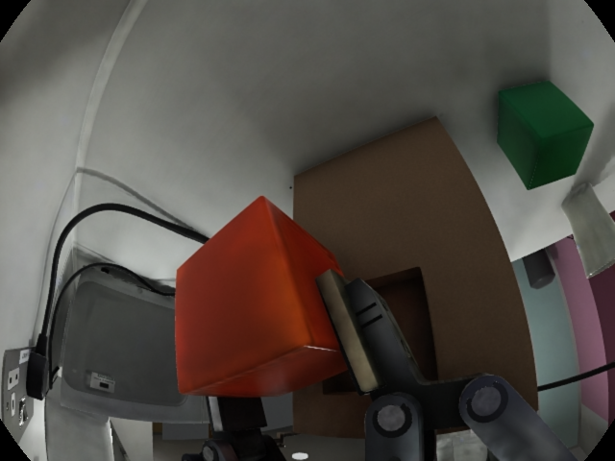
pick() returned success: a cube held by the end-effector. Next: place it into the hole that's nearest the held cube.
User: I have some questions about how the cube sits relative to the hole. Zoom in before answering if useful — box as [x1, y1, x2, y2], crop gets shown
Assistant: [220, 81, 600, 461]
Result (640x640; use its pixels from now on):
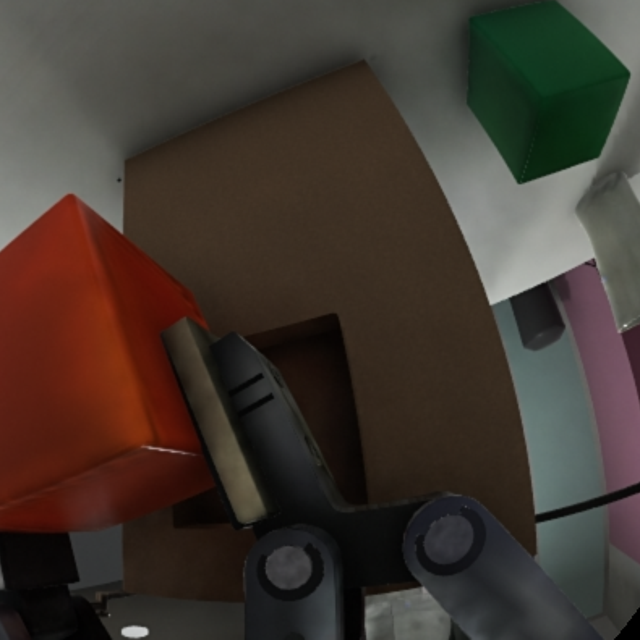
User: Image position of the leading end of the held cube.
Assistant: (146,413)
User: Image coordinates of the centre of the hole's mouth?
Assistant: (257,428)
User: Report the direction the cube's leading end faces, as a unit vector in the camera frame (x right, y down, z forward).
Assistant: [0.55, 0.46, 0.70]
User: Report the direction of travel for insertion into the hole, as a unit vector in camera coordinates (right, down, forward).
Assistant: [0.54, 0.44, 0.72]
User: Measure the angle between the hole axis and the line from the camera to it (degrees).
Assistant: 18.9 degrees
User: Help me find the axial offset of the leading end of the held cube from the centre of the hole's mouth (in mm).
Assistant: 16.8 mm
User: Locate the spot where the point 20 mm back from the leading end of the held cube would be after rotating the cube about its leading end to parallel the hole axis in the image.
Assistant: (97,400)
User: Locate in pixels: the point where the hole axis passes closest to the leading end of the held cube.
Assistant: (234,422)
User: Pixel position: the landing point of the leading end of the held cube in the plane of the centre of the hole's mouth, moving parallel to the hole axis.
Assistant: (177,421)
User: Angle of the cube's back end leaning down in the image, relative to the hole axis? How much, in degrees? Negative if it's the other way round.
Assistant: -1.5
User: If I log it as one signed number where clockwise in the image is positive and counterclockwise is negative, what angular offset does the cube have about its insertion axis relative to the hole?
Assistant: -19.6°
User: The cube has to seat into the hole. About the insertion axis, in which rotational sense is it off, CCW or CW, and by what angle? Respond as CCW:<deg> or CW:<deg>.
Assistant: CCW:19.6
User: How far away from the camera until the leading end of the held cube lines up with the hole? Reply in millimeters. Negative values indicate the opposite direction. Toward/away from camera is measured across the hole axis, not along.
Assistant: -24.1
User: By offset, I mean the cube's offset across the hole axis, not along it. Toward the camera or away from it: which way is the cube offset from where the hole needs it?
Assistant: Away
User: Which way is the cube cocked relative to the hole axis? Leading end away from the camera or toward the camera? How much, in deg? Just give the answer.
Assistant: toward, 1.2 degrees
